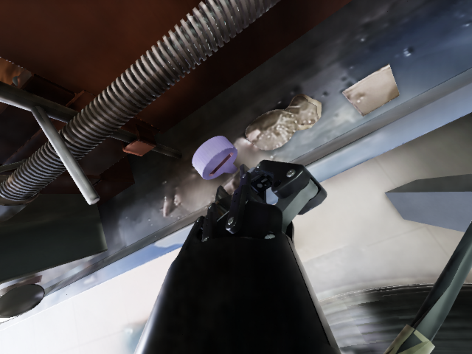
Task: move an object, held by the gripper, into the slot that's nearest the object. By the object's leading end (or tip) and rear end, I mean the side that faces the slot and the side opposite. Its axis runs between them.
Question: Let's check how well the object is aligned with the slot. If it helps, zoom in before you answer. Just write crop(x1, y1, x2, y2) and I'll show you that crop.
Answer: crop(170, 110, 270, 210)
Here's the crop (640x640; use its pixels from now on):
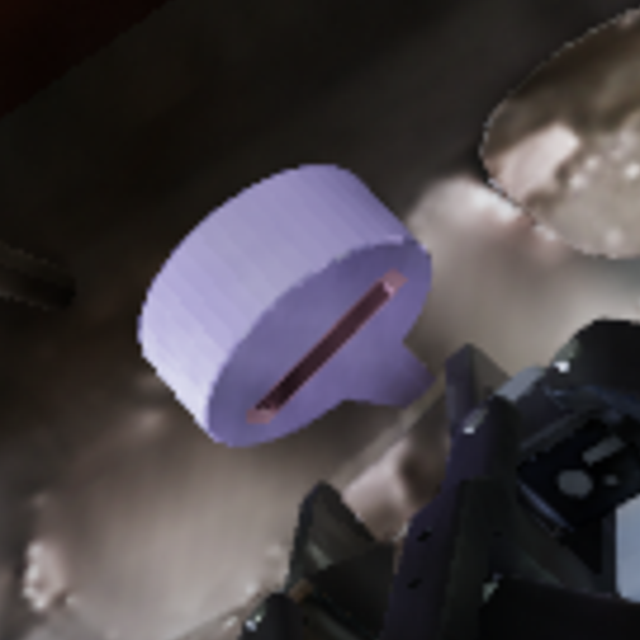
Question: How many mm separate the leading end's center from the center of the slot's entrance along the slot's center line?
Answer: 29 mm
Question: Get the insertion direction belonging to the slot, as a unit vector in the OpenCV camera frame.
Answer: [-0.64, -0.71, 0.29]
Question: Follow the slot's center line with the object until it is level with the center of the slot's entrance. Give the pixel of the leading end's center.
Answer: (322,343)
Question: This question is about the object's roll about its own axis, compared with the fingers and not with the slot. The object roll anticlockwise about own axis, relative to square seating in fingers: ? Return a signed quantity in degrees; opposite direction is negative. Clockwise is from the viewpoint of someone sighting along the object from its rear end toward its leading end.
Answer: +1
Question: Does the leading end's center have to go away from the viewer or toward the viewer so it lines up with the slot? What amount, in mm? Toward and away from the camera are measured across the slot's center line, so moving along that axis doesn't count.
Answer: Can't tell exactly from this view: somewhere between 0 mm and 11 mm away. A closer look or another angle would help.
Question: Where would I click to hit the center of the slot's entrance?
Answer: (325,349)
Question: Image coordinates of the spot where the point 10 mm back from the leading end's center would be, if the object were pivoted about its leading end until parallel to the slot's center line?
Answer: (436,471)
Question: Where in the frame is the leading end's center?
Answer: (405,437)
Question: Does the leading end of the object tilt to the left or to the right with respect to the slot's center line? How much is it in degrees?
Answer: Right, 2°
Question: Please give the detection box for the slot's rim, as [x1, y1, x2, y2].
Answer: [254, 280, 395, 413]
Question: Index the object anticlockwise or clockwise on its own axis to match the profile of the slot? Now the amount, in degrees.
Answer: Clockwise, 9°
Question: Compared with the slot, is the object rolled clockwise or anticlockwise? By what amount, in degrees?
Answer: Anticlockwise, 9°
